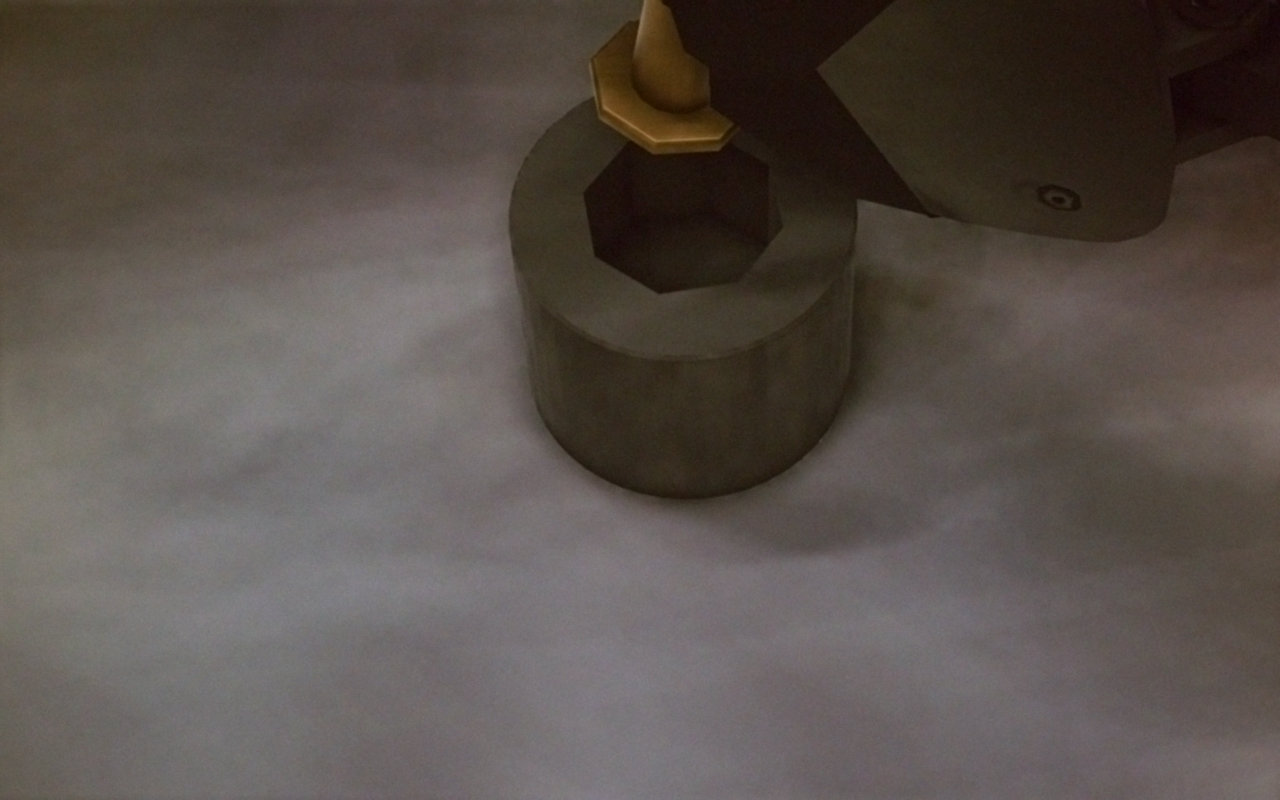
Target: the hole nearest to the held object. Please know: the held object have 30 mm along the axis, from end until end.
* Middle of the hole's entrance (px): [682, 210]
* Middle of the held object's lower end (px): [671, 91]
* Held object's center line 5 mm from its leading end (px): [678, 63]
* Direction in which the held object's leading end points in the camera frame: [-0.13, 0.52, 0.84]
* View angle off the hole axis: 35 degrees
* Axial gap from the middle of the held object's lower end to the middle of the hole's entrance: 19.6 mm
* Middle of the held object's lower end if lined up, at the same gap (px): [678, 109]
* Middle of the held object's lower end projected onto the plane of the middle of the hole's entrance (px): [676, 193]
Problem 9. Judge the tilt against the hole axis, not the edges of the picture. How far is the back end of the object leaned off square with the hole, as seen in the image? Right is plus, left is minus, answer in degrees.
10°
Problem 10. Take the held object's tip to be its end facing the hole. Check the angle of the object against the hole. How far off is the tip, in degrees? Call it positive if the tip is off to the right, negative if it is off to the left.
-10°
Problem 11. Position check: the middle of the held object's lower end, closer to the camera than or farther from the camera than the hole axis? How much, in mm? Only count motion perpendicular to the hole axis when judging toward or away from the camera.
2.5 mm farther
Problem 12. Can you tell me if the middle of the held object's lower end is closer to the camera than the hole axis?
No
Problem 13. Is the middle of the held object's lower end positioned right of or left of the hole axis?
Left
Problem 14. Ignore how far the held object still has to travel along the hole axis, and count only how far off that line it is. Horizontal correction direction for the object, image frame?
right
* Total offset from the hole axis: 2.6 mm
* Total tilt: 10 degrees
